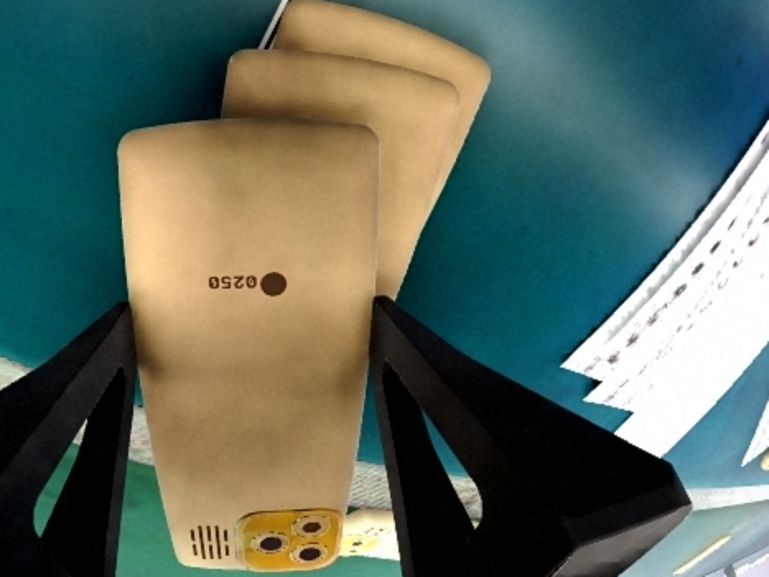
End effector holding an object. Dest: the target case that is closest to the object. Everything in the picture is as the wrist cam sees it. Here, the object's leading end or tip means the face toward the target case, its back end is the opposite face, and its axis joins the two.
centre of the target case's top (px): (303, 316)
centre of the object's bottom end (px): (254, 397)
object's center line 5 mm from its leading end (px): (254, 409)
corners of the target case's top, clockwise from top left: (240, 73), (457, 102), (335, 445), (202, 440)
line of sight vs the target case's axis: 44 degrees
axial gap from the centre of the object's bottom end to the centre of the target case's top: 21 mm
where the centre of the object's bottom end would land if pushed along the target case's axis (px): (252, 337)
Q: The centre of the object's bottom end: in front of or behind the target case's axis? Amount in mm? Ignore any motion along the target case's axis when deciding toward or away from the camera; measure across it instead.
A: 7 mm behind
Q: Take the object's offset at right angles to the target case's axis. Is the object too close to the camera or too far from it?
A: Too far
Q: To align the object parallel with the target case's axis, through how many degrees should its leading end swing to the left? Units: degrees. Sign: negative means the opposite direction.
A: -1
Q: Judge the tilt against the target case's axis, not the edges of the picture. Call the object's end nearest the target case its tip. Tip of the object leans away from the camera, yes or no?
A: Yes
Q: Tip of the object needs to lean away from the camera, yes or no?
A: No
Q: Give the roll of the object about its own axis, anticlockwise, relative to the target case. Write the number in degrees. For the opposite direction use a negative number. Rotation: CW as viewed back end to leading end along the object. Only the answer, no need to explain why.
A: 8
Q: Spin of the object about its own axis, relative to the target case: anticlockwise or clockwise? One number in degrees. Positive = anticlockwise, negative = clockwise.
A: 8
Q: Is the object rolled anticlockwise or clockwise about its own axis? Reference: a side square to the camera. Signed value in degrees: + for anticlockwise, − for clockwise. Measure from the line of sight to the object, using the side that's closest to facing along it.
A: -1
